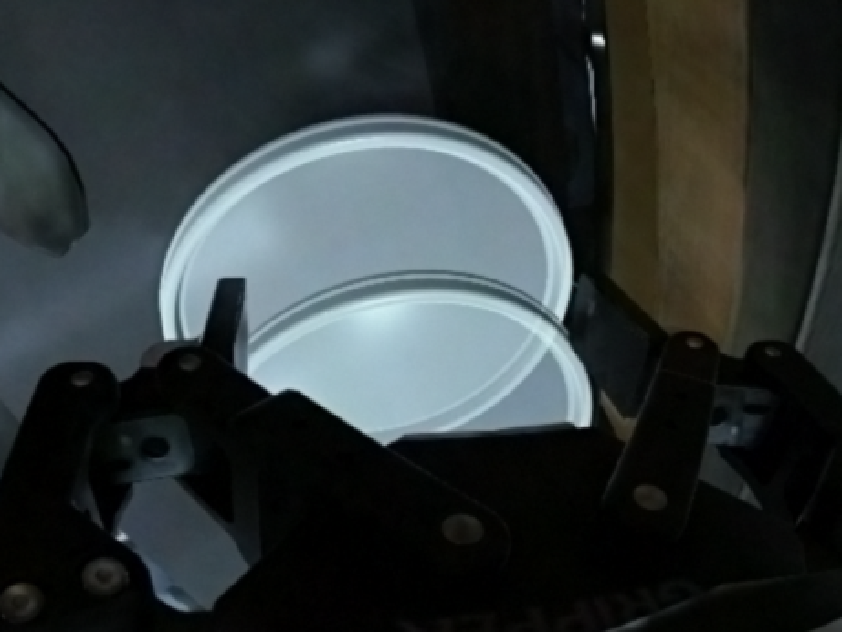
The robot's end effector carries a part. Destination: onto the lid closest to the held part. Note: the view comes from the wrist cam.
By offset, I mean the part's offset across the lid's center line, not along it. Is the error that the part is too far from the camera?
Yes
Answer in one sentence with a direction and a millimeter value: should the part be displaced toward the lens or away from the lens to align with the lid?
It should be displaced 36.4 mm toward the lens.
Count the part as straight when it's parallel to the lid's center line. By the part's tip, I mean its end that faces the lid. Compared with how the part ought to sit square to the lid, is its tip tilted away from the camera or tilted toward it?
Away from the camera
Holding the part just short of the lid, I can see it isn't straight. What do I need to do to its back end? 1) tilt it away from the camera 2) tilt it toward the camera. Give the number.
1
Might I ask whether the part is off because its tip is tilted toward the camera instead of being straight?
No
